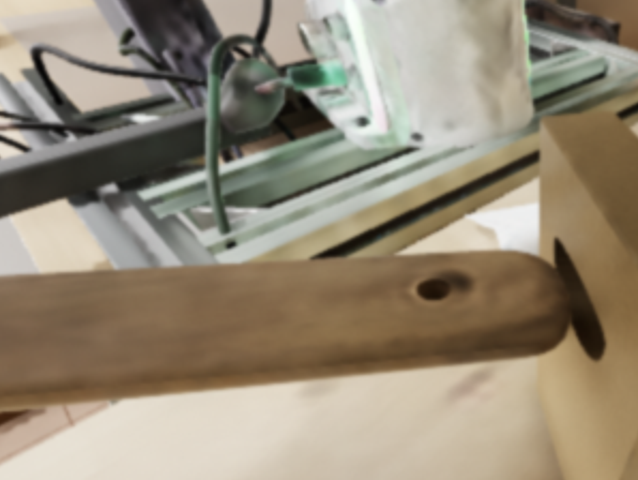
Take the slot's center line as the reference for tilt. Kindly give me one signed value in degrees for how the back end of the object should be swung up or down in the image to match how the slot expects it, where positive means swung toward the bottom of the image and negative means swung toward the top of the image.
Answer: +4°

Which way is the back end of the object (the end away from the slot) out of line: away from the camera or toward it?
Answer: Toward it
